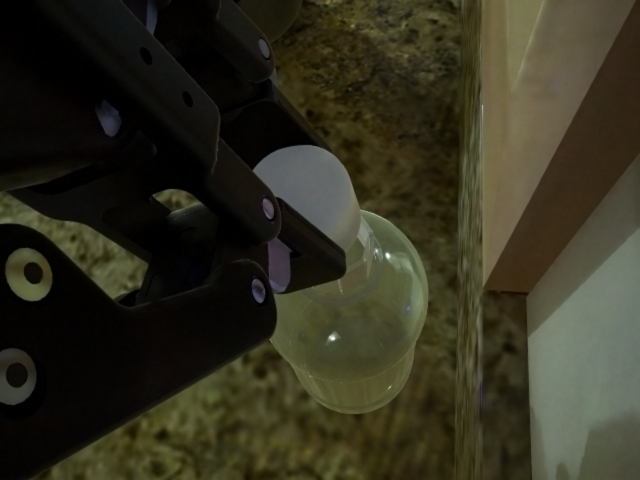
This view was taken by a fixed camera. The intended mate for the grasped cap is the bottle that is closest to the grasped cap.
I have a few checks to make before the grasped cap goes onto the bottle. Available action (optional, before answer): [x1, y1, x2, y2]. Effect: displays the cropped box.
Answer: [200, 90, 440, 330]
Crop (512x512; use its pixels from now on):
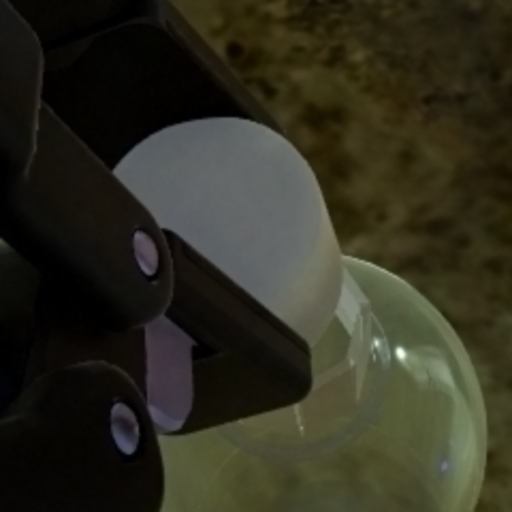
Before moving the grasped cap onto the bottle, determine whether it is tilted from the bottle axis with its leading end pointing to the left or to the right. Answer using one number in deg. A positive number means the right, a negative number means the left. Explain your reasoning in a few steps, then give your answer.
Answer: Leading end at (235, 280)
10 mm back along its center line: (218, 246)
If it were straight, that would be at (226, 246)
The difference has a component of 7.9 px to the left
At about 8.27 px/mm, that's 7.9 / 8.27 = 1.0 mm
Its upper end leans asin(1.0 / 10) = 6° that way, so its leading end points to the right
So: 6
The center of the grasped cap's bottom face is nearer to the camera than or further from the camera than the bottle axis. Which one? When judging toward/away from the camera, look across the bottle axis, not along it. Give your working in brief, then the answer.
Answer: Leading end at (235, 280), bottle at (283, 318)
Gap along the axis ≈ 4.0 mm
Pushed straight on, it lands at (238, 293)
Its miss has a component of 33.4 px further from the camera
Scale that way ≈ 6.99 px/mm
Offset = 33.4 / 6.99 = 4.8 mm
So: further
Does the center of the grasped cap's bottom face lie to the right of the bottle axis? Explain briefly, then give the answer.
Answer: Leading end at (235, 280), bottle at (283, 318)
Gap along the axis ≈ 4.0 mm
Pushed straight on, it lands at (238, 293)
Its miss has a component of 38.8 px to the left
Scale that way ≈ 7.67 px/mm
Offset = 38.8 / 7.67 = 5.1 mm
So: no
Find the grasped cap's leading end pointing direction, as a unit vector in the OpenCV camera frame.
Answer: [0.19, 0.39, 0.90]
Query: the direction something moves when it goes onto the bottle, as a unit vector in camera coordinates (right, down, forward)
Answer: [0.09, 0.39, 0.92]
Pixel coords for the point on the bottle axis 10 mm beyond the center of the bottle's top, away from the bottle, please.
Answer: (277, 285)
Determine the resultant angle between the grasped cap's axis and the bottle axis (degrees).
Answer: 6
